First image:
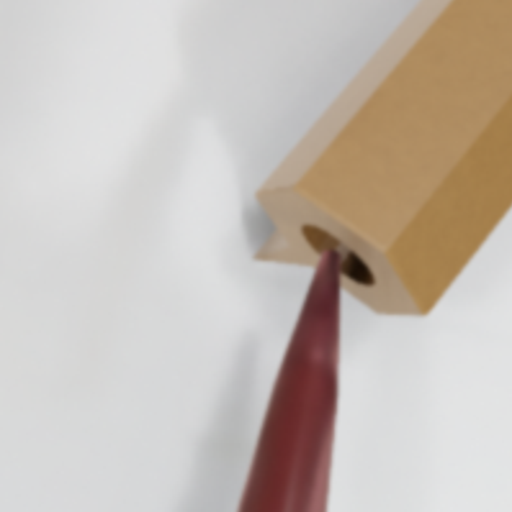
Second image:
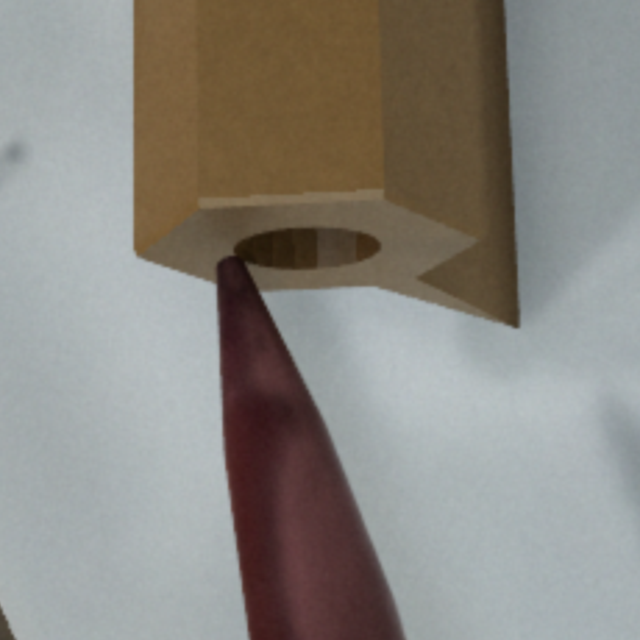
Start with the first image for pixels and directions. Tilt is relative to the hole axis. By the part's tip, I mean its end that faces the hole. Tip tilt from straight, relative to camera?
6° away from the camera.
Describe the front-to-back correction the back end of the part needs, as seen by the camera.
Leaning away from the camera
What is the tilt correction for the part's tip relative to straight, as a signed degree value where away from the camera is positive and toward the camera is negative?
-6°
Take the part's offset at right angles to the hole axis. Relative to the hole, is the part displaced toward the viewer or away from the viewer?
Toward the viewer
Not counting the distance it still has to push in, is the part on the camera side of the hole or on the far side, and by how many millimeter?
On the camera side, 6.0 mm.
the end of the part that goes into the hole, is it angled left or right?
left
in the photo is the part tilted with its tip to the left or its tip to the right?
left
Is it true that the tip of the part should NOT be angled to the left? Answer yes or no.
yes
